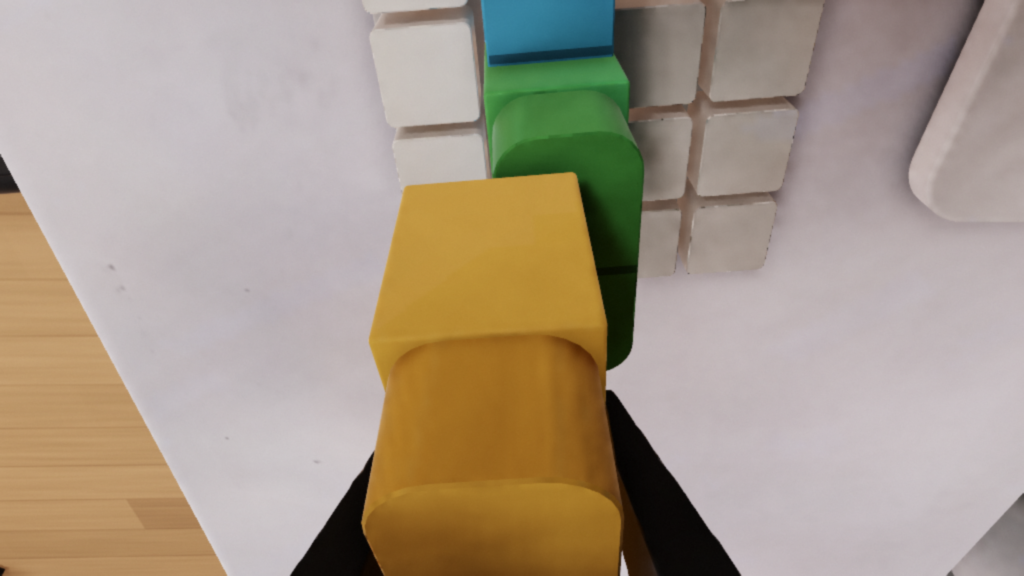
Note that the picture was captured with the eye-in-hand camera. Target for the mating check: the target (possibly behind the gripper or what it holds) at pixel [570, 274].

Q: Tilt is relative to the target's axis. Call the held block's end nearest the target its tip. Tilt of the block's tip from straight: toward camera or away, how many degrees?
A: Toward, 2°
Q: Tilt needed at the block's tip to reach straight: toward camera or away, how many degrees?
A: Away, 2°
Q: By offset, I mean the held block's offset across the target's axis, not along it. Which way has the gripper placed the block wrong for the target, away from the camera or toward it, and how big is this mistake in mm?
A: Away from the camera, 4.4 mm.
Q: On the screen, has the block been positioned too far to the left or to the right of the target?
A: It has been positioned too far to the left.
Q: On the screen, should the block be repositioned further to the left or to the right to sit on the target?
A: It should be repositioned further to the right.
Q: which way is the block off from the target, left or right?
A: left
